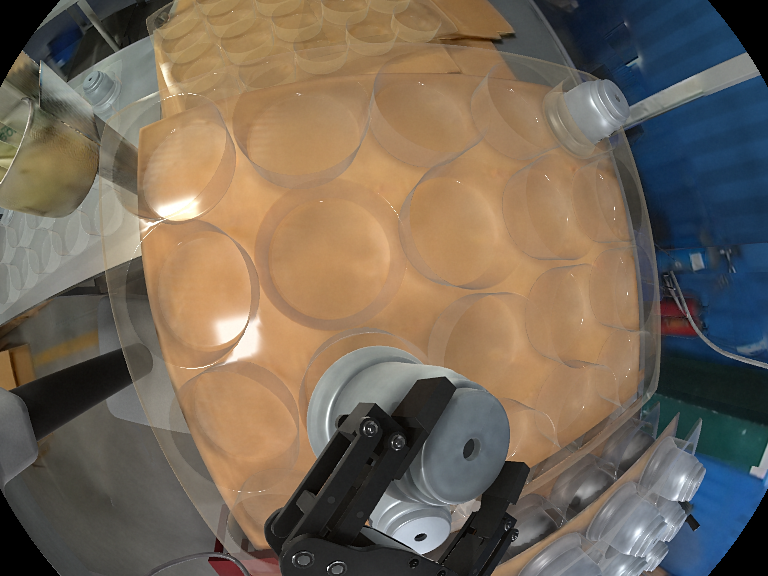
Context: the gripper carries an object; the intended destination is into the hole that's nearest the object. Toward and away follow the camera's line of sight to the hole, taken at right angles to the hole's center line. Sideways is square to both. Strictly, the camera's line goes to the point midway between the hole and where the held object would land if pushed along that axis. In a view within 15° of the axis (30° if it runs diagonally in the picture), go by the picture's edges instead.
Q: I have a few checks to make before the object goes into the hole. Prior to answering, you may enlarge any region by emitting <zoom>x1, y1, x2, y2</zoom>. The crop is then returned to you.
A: <zoom>220, 250, 530, 560</zoom>
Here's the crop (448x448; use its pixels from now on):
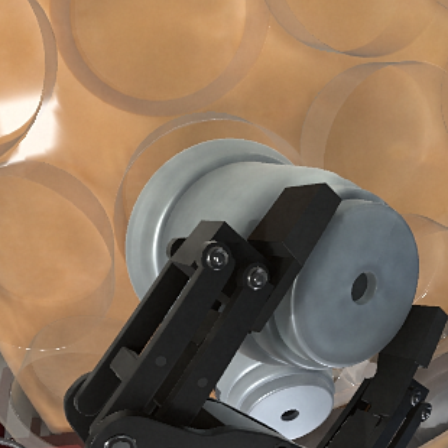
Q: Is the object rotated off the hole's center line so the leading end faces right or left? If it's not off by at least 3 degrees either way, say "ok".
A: Left
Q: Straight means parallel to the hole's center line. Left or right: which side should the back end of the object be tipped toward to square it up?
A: Left
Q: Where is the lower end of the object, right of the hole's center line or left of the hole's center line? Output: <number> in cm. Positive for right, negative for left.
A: 0.01
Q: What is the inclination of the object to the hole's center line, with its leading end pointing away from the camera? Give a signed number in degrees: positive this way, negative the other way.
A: 7
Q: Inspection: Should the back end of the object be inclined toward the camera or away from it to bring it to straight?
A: The back end should be inclined 7° away from the camera.
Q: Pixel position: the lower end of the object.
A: (230, 243)
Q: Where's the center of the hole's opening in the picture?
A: (220, 222)
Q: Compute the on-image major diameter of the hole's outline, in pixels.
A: 208 px
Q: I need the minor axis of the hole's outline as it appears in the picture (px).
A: 185 px
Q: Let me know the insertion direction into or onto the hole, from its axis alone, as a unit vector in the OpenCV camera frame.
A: [-0.21, -0.02, 0.98]
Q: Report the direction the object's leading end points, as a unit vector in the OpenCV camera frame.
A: [-0.46, 0.21, 0.86]
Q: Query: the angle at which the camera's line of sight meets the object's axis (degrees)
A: 29 degrees
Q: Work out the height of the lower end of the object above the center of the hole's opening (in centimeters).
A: 2.23 cm
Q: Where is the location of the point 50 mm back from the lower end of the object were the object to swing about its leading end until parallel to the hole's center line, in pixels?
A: (260, 305)
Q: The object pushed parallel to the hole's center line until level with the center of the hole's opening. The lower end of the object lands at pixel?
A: (220, 223)
